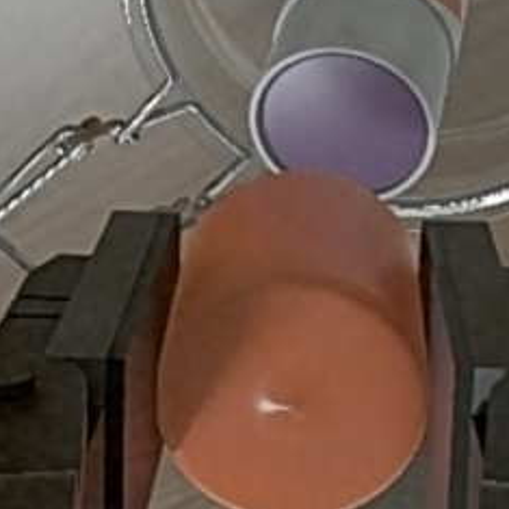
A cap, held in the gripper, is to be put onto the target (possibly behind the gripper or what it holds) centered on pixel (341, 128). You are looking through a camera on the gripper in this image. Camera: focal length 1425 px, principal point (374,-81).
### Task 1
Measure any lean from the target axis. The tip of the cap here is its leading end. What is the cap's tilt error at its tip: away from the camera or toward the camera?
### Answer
The tip is off by 15° away from the camera.
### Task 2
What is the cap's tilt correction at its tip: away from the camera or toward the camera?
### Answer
The tip needs 15° toward the camera.
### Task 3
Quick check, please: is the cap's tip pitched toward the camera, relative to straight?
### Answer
No
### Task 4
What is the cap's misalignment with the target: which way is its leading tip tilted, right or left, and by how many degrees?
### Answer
Left, 6 degrees
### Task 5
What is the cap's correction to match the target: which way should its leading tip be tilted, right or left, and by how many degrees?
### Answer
Right, 6 degrees
